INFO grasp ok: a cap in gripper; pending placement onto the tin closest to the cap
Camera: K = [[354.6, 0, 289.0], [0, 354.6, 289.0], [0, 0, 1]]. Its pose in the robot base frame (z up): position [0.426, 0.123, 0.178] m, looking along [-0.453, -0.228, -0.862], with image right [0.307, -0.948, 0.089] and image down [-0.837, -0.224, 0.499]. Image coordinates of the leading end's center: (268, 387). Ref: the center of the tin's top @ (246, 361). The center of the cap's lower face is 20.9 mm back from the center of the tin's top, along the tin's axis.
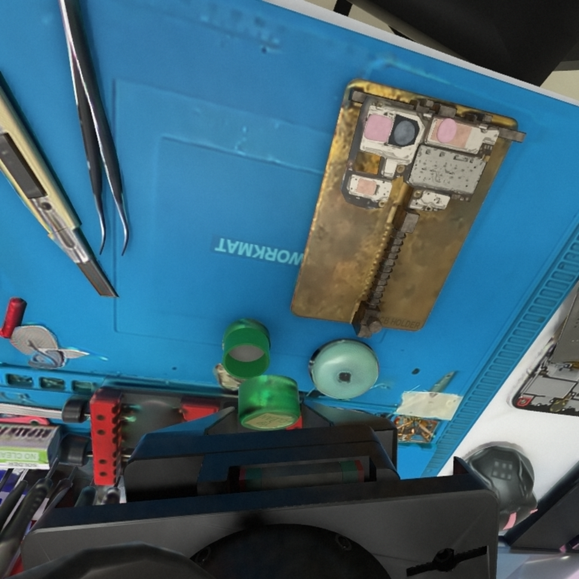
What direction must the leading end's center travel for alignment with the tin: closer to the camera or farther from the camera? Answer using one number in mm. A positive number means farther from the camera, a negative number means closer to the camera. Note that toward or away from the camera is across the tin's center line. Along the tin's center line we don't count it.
0.6

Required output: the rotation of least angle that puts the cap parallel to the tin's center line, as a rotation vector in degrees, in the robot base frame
[-6, 20, 0]

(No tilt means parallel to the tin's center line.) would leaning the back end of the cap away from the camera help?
no

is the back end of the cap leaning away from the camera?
yes

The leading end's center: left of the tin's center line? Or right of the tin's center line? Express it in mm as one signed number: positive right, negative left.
11.4

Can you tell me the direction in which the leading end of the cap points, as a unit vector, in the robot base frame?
[0.34, 0.11, -0.93]

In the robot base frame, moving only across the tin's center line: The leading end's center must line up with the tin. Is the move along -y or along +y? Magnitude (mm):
10.8 mm +y

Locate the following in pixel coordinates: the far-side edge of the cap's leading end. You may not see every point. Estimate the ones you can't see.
(267, 399)

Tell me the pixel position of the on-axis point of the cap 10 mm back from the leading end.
(269, 407)

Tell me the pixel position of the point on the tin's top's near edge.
(245, 342)

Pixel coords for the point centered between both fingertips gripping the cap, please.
(269, 416)

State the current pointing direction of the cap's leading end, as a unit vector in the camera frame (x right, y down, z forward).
[-0.08, -0.78, 0.62]

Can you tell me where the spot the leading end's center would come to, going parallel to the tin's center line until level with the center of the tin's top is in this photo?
(266, 360)

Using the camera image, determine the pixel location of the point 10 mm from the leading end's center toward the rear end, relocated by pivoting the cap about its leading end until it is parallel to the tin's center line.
(269, 403)

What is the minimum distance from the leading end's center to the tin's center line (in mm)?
11.4
